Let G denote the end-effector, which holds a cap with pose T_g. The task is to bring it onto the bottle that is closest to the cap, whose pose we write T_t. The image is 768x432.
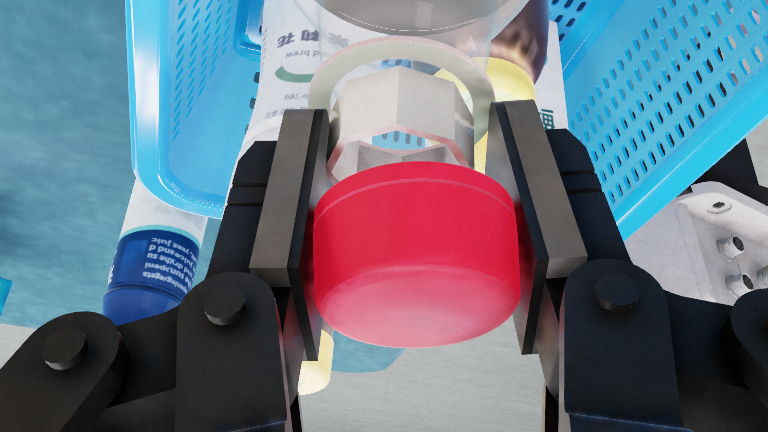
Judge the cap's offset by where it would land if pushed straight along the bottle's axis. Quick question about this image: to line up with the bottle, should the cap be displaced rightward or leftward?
It should be displaced leftward.

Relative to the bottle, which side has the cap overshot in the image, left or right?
Right

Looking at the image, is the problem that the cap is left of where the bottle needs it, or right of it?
It's right of it.

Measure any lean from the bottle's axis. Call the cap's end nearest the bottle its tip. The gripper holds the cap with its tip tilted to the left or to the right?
The tip is tilted to the left.

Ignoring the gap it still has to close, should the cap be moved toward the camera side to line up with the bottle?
No
